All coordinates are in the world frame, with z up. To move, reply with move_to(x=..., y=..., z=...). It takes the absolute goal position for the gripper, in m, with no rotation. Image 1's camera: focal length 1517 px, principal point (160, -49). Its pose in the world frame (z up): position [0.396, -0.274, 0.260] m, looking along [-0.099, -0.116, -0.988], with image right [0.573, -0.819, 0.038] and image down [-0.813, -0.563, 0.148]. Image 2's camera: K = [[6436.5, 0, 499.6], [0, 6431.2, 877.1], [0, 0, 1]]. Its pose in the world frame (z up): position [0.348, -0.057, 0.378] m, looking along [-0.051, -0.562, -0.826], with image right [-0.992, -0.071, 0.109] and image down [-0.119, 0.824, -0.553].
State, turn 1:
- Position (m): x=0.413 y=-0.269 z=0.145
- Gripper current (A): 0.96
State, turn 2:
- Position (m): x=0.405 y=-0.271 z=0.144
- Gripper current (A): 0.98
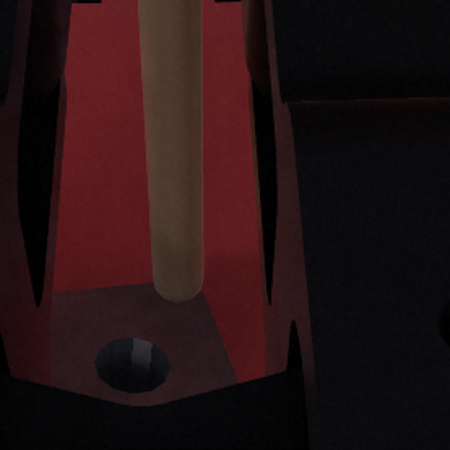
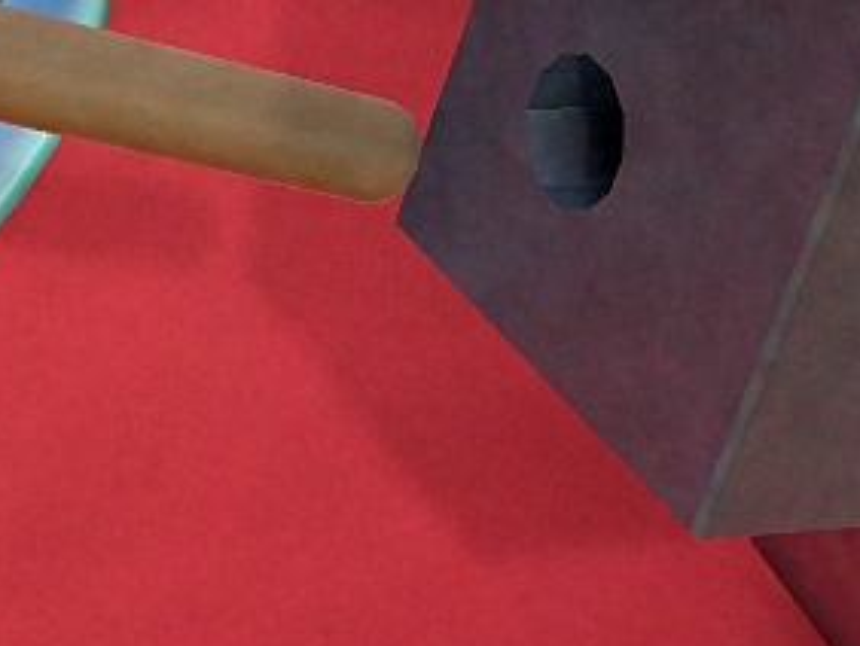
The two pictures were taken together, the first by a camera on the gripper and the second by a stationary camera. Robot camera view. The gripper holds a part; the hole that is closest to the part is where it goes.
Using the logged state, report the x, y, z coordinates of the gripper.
x=0.405 y=-0.271 z=0.144
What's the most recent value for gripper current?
0.98 A
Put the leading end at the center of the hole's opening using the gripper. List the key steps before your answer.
Now at x=0.405 y=-0.271 z=0.144
Move by x=-0.012 y=-0.001 z=0.004
x: 0.405 - 0.012 = 0.393
y: -0.271 - 0.001 = -0.272
z: 0.144 + 0.004 = 0.148
Final answer: move_to(x=0.393, y=-0.272, z=0.148)
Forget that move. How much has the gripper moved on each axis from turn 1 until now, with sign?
x=-0.008 y=-0.002 z=-0.001
